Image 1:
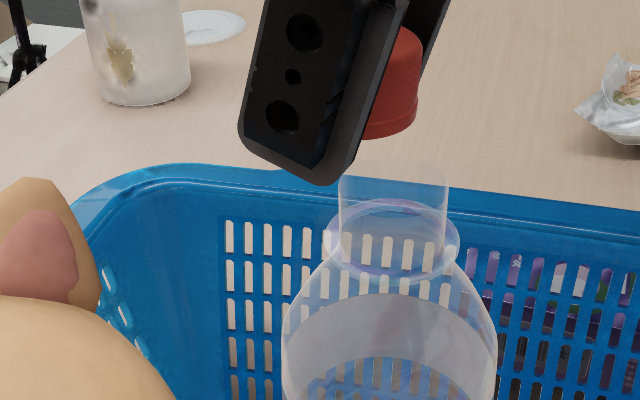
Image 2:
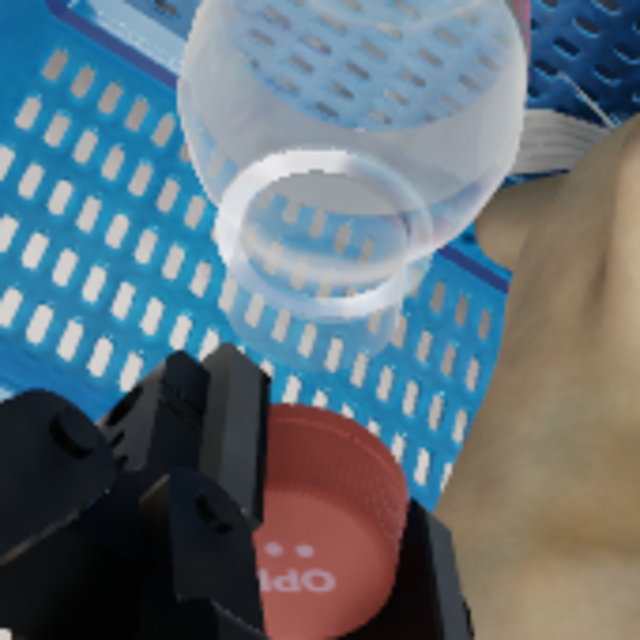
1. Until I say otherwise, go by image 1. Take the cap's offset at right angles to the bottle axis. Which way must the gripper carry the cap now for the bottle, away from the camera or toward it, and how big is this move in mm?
Away from the camera, 6 mm.
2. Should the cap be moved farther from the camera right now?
Yes
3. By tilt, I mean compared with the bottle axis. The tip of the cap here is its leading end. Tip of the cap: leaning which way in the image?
Left
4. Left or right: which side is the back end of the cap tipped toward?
Right
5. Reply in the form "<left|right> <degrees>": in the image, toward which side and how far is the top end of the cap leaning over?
right 5
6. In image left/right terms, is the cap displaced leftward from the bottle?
Yes
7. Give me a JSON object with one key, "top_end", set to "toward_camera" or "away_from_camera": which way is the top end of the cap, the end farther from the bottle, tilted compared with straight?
{"top_end": "away_from_camera"}
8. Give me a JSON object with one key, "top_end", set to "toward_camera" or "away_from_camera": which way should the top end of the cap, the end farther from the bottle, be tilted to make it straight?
{"top_end": "toward_camera"}
